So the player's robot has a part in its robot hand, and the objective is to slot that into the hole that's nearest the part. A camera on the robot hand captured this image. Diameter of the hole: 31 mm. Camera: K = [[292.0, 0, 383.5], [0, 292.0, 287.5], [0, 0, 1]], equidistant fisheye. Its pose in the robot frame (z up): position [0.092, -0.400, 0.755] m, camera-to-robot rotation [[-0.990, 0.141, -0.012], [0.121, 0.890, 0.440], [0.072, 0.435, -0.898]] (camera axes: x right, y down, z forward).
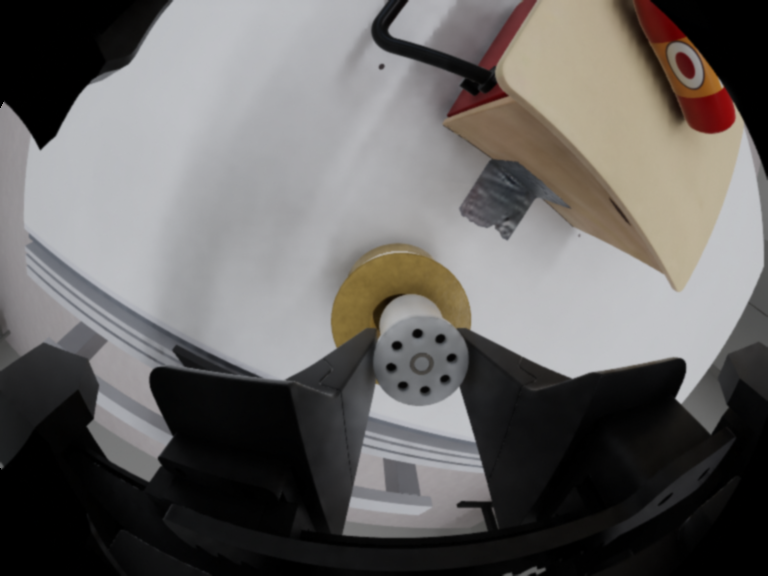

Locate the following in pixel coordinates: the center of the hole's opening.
(401, 325)
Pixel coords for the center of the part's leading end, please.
(411, 324)
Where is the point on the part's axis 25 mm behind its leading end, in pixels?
(414, 338)
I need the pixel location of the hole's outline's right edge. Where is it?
(432, 318)
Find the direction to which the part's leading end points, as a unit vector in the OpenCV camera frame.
[0.03, -0.09, 1.00]
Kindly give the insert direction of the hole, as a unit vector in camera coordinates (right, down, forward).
[0.02, -0.15, 0.99]
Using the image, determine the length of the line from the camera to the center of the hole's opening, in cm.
14.4 cm
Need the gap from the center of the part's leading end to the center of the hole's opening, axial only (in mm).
2.4
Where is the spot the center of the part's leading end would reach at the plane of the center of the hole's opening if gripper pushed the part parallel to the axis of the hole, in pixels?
(410, 323)
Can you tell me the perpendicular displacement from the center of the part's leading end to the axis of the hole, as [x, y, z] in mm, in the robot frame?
[4.5, 0.2, -0.2]
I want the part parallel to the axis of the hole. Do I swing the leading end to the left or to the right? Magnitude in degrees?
0 degrees
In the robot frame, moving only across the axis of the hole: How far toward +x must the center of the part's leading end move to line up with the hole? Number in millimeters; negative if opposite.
4.5
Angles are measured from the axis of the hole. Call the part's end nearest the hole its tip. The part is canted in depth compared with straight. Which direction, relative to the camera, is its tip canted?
Away from the camera
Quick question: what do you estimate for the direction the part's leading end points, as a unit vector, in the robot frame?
[-0.06, 0.36, -0.93]
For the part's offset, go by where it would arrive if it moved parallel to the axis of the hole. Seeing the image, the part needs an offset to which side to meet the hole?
The left
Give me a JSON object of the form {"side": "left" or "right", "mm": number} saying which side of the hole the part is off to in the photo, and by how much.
{"side": "right", "mm": 4.5}
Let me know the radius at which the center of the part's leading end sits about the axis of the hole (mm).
4.5
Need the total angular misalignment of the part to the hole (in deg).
3
